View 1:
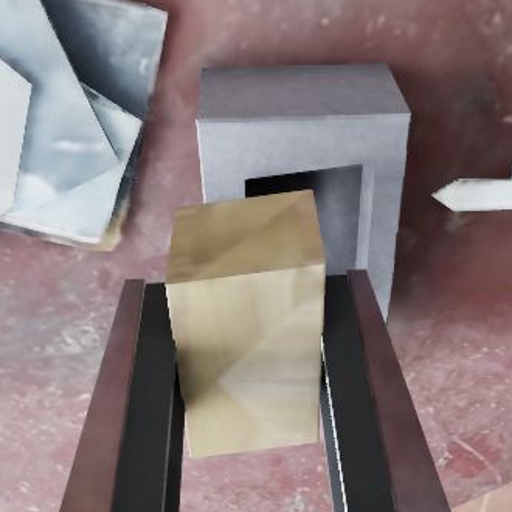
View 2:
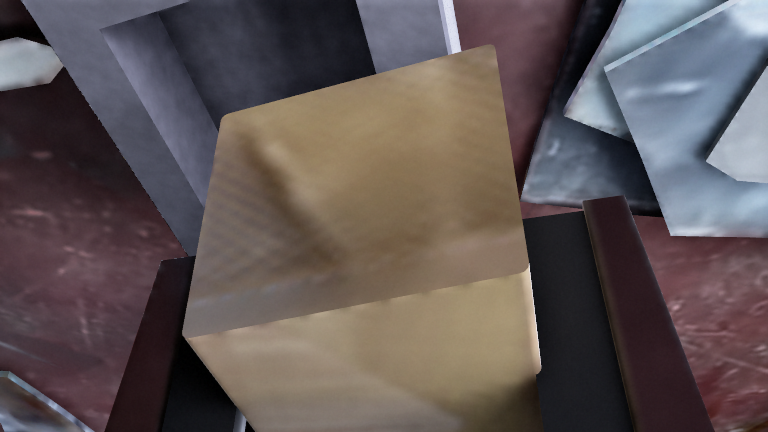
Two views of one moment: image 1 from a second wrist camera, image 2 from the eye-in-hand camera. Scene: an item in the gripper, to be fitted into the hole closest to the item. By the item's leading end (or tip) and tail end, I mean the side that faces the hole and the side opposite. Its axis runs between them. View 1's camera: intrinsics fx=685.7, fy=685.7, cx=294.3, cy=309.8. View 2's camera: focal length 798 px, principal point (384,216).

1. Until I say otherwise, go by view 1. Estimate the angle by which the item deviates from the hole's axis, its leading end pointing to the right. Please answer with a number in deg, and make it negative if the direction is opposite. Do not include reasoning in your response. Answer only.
0
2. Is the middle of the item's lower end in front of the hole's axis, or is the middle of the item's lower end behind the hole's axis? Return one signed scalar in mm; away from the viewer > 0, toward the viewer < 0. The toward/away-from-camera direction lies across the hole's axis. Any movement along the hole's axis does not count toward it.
-4
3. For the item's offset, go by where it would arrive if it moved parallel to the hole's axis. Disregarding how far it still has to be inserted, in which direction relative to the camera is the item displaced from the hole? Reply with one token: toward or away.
toward
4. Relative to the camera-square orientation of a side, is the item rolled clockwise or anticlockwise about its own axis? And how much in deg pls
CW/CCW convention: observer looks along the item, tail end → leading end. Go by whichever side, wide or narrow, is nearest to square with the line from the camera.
1 deg anticlockwise
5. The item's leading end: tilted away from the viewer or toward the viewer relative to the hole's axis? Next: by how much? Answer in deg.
0 deg
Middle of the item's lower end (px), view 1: (248,290)
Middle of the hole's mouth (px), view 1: (308,259)
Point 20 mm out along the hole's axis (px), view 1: (314,307)
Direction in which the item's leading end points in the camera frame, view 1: [-0.07, -0.63, 0.78]
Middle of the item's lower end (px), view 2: (398,229)
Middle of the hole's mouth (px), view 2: (282,146)
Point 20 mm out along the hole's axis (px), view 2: (270,259)
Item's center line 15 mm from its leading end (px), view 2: (401,329)
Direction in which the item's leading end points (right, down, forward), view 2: [-0.01, -0.76, 0.65]
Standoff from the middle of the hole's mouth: 16 mm
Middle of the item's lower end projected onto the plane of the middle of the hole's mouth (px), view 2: (396,143)
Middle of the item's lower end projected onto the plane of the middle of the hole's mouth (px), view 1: (247,253)
